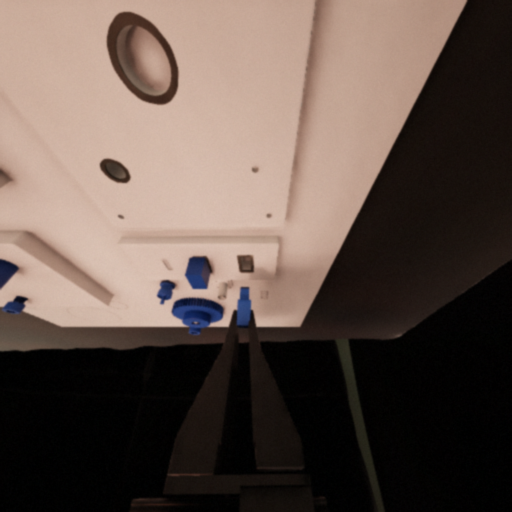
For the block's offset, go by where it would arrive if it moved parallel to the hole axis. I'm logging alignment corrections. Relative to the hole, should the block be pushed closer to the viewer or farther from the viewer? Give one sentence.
It should be pushed closer to the viewer.
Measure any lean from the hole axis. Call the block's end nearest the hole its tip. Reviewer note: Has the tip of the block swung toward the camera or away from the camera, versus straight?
The tip has swung 8° toward the camera.
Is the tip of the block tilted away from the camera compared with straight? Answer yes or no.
no
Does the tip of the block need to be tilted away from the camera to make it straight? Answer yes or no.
yes
